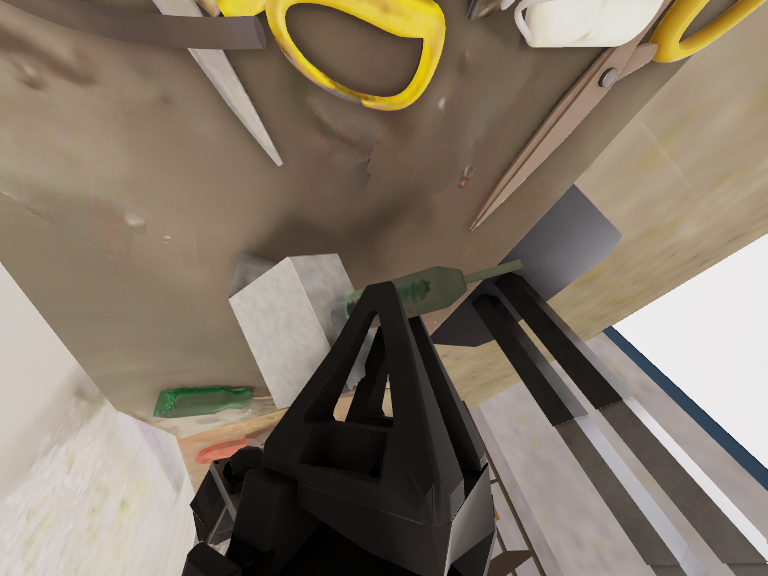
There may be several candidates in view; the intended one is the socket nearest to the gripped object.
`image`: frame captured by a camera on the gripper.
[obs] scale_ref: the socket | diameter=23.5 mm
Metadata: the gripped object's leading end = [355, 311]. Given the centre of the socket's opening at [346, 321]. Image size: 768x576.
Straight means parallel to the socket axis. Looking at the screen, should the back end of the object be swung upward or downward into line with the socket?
upward
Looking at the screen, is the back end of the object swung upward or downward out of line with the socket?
downward
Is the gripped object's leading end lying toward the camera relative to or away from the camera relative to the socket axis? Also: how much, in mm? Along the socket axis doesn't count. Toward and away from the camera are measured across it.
Away, 3.2 mm
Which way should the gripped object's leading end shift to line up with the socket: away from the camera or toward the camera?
Toward
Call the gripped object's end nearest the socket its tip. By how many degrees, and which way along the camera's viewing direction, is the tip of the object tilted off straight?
3° toward the camera
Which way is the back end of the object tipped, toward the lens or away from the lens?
Away from the lens
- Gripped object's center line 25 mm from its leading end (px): [395, 300]
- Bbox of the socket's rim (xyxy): [330, 301, 361, 342]
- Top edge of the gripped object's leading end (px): [349, 293]
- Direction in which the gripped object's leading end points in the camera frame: [-0.87, 0.28, 0.41]
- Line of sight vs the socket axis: 51°
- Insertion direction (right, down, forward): [-0.80, 0.38, 0.46]
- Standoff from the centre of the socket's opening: 5.3 mm
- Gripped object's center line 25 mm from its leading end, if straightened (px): [392, 295]
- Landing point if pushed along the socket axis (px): [348, 314]
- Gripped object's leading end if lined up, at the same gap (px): [354, 318]
